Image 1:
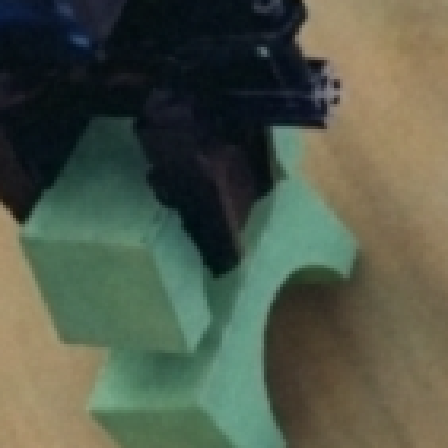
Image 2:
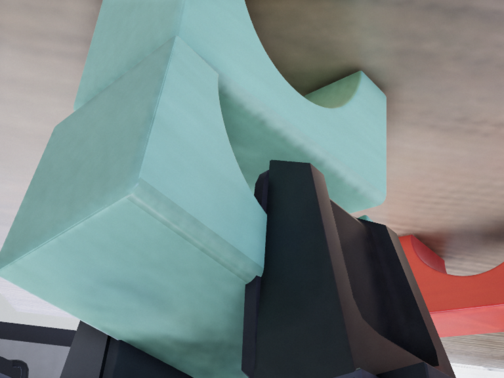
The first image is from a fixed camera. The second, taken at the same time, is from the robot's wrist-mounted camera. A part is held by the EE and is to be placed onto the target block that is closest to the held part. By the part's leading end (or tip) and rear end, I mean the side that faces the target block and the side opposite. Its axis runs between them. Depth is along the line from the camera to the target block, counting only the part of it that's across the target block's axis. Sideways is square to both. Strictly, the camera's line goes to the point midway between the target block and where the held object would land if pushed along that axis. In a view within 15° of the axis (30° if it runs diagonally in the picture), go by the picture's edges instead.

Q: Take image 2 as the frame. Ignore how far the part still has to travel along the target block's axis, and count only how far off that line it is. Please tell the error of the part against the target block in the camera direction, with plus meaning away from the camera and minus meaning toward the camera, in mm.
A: -5.0 mm

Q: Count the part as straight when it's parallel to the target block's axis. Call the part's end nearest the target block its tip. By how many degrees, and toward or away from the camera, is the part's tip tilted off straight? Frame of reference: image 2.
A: 15 degrees, away from the camera.
